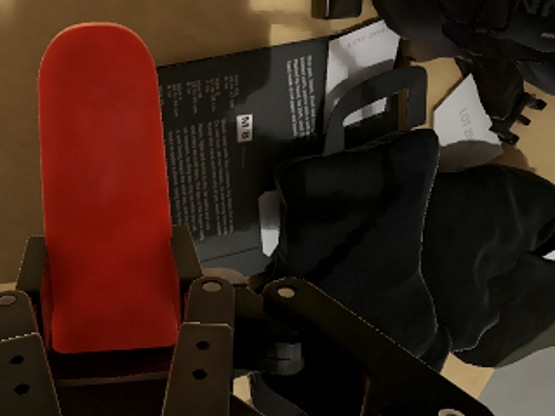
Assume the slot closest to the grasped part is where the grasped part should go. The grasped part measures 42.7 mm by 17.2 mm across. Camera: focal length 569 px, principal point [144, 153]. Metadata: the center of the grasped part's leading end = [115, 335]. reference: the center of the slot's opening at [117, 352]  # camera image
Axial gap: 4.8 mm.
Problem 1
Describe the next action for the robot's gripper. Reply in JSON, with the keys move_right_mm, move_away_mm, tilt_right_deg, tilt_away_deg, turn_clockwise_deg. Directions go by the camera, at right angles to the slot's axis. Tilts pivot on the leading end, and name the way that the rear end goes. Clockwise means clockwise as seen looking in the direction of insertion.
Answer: {"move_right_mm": 0.2, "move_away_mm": -3.1, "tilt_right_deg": 0, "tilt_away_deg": 0, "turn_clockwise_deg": -18}
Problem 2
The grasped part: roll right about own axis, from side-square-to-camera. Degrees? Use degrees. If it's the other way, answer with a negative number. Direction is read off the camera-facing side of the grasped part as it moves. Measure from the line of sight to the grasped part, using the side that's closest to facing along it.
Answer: -1.5
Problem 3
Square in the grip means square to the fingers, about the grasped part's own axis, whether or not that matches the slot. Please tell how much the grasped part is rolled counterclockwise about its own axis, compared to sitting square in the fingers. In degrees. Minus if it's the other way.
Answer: -0.9
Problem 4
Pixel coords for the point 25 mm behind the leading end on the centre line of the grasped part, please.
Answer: [111, 271]
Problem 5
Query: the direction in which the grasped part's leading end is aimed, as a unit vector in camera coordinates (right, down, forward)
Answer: [0.04, 0.95, 0.32]
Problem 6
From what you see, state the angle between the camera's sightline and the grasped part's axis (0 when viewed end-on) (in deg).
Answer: 53.8°
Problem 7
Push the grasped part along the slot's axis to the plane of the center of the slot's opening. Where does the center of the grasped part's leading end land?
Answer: [116, 346]
